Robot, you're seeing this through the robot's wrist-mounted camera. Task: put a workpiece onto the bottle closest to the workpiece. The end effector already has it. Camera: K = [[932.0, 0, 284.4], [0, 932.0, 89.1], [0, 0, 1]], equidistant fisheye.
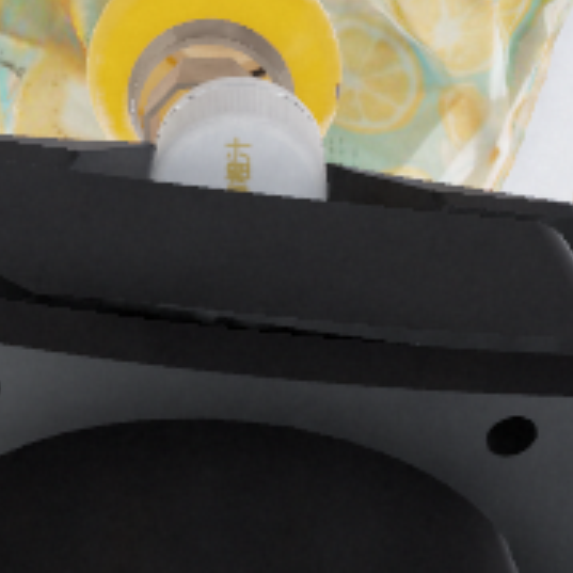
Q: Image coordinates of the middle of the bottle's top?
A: [205, 141]

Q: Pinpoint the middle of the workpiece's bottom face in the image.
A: [239, 155]

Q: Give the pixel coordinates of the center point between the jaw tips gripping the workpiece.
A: [236, 187]

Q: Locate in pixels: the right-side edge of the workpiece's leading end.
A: [322, 161]

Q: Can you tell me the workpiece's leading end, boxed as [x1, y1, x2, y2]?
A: [155, 75, 323, 229]

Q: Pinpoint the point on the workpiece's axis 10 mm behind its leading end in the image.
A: [238, 178]

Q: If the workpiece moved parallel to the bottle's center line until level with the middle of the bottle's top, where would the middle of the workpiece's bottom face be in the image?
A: [239, 140]

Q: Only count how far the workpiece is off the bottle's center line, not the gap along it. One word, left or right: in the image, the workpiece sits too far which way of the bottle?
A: right

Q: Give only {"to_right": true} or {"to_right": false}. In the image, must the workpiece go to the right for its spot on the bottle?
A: {"to_right": false}

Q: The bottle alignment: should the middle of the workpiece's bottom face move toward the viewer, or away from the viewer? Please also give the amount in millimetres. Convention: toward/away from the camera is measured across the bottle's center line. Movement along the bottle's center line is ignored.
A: away, 0.7 mm

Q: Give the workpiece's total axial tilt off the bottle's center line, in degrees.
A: 1.3 deg
